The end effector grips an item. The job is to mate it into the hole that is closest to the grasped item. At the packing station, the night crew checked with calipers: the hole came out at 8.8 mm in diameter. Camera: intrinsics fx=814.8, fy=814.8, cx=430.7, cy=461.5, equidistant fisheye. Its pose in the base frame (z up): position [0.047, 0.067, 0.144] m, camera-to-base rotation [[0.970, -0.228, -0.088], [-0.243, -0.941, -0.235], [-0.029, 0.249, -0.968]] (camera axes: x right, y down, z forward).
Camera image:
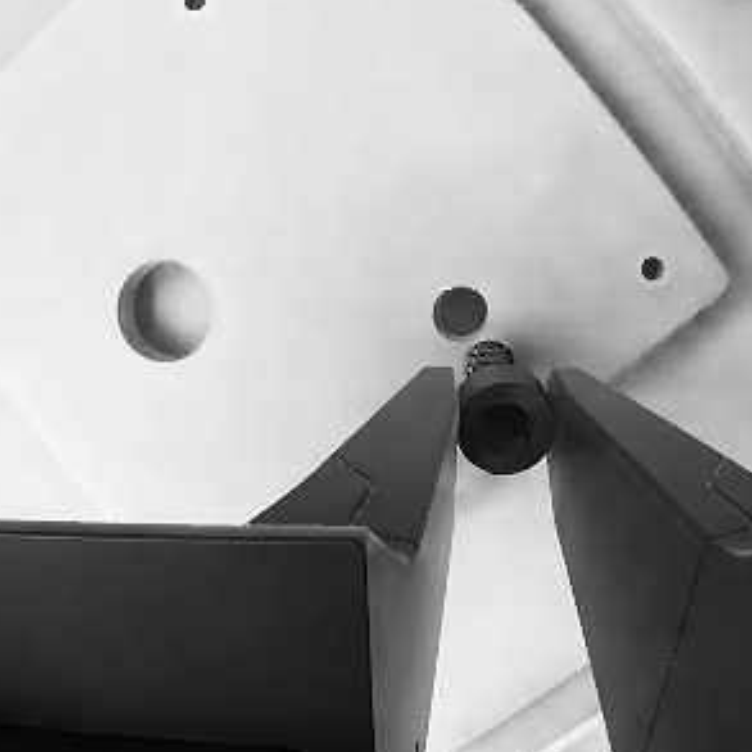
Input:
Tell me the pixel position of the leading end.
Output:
(488, 364)

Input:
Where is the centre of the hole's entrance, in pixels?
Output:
(461, 314)

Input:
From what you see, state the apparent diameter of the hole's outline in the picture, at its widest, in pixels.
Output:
56 px

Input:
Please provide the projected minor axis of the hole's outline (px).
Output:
55 px

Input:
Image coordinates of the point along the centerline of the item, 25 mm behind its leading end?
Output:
(504, 421)

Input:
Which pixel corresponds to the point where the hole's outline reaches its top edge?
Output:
(461, 286)

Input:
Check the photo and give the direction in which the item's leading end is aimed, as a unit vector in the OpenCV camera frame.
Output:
[-0.02, -0.41, 0.91]

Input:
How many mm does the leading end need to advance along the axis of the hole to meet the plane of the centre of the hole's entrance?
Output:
Can't tell exactly from nearly end-on: probably 0 to 4 mm. A look from the side would settle it.

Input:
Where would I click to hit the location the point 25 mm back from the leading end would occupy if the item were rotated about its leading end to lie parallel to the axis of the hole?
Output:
(496, 390)

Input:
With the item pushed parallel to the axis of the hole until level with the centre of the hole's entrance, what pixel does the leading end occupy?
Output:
(488, 362)

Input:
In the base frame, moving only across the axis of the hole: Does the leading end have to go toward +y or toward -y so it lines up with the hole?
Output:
+y

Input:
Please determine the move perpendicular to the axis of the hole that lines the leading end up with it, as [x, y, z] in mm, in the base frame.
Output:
[-2.3, 8.6, 0.0]

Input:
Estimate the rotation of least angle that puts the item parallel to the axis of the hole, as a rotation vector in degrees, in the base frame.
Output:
[-10, 0, 0]

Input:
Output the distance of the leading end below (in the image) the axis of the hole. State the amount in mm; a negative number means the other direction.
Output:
7.8

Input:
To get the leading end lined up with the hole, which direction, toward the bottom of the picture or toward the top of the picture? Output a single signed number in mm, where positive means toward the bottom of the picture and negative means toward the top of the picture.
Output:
-7.8

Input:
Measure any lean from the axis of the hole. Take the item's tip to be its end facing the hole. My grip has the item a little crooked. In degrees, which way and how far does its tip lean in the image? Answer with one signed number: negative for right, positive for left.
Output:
2.5°

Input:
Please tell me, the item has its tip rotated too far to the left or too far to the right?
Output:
Too far to the left.

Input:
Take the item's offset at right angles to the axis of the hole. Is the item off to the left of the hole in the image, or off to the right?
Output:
It's off to the right.

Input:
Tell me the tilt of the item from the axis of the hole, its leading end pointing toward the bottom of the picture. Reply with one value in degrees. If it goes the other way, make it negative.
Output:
-9.6
